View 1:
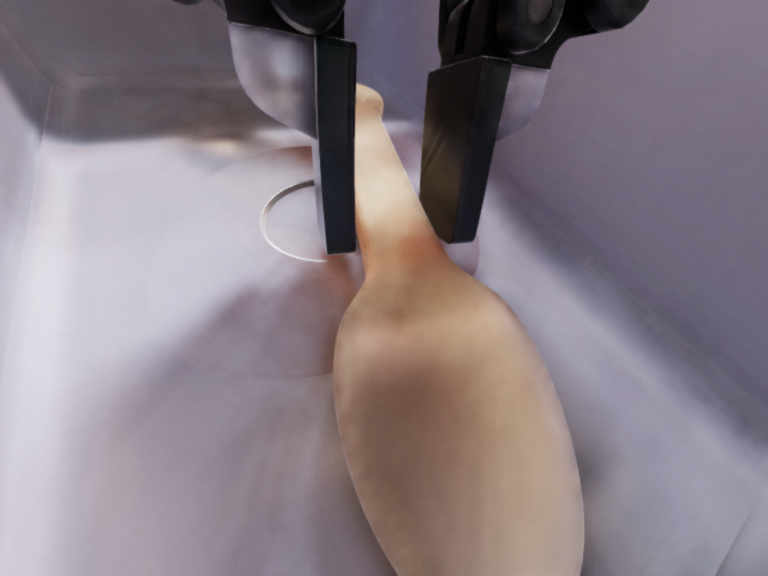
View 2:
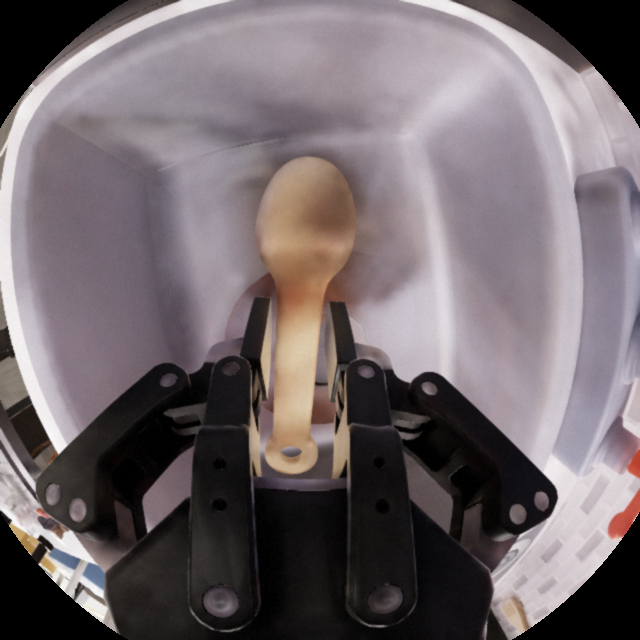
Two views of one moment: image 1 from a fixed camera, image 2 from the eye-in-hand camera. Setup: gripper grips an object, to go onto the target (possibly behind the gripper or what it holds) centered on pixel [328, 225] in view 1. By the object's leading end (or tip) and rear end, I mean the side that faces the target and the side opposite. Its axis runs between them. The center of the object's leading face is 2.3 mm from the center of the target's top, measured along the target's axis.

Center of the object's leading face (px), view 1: (392, 226)
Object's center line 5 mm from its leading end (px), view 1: (395, 213)
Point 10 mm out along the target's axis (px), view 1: (328, 196)
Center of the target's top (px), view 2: (330, 340)
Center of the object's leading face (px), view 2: (292, 330)
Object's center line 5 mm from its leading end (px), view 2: (292, 332)
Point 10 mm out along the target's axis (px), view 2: (333, 346)
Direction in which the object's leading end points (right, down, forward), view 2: [-0.10, -0.19, 0.98]
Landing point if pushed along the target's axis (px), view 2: (292, 328)
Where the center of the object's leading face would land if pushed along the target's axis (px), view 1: (390, 232)

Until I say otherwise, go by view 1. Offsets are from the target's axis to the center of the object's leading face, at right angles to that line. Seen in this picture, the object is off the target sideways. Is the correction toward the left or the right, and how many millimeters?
Toward the left, 19 mm

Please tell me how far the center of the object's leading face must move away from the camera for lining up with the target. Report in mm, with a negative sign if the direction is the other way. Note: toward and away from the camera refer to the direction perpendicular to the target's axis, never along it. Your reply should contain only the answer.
-1

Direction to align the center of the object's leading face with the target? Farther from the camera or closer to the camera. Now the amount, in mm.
1 mm closer

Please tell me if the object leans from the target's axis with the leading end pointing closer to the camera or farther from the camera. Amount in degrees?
0°

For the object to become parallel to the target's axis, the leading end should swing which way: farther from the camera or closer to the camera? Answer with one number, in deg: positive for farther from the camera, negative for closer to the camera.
0

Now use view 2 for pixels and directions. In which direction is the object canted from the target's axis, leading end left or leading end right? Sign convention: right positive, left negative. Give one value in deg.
0

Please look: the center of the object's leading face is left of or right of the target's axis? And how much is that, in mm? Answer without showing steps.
16 mm left

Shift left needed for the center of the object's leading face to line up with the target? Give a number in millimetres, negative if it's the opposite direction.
-16
